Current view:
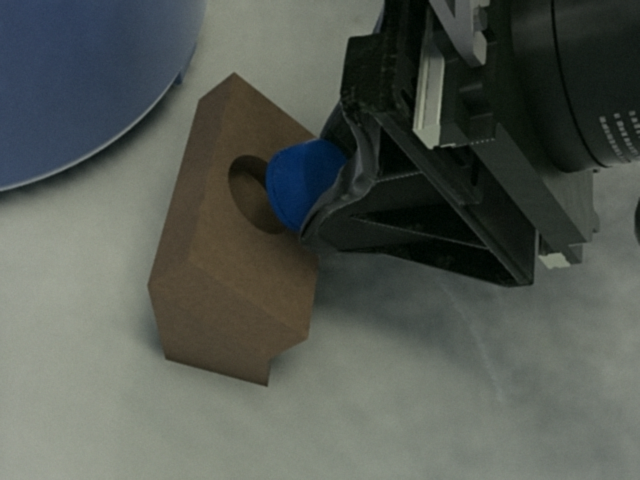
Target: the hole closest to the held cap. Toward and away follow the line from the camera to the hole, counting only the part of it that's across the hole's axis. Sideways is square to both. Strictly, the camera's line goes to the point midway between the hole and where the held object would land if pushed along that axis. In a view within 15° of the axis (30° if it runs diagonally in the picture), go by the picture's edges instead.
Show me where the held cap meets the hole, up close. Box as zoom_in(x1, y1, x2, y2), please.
zoom_in(190, 90, 370, 270)
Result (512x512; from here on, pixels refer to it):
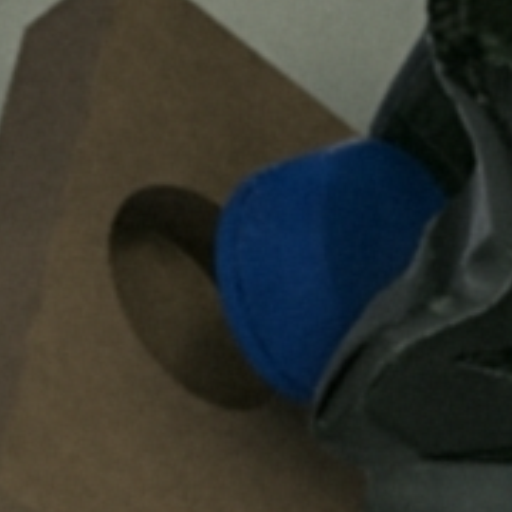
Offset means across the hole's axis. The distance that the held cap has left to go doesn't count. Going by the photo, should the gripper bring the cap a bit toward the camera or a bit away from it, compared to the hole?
A bit toward the camera, 4.9 mm.
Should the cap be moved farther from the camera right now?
No
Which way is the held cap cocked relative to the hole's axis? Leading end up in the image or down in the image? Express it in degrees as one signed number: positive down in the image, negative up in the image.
-12
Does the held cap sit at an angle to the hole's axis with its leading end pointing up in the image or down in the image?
Up
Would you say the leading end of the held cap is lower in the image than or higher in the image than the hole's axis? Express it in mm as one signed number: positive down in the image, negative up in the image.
5.1
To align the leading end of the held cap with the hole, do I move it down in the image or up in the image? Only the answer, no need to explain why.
Up
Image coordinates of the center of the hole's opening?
(205, 296)
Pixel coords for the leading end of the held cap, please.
(299, 286)
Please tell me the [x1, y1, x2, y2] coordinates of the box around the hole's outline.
[108, 184, 297, 410]
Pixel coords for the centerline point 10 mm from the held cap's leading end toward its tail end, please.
(362, 266)
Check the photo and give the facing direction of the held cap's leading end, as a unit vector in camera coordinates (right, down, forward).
[-0.76, 0.20, 0.61]
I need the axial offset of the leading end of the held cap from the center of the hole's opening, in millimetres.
8.9
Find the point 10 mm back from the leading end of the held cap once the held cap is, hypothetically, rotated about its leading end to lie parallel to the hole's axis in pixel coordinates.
(357, 249)
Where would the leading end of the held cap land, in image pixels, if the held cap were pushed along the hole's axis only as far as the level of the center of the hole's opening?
(249, 318)
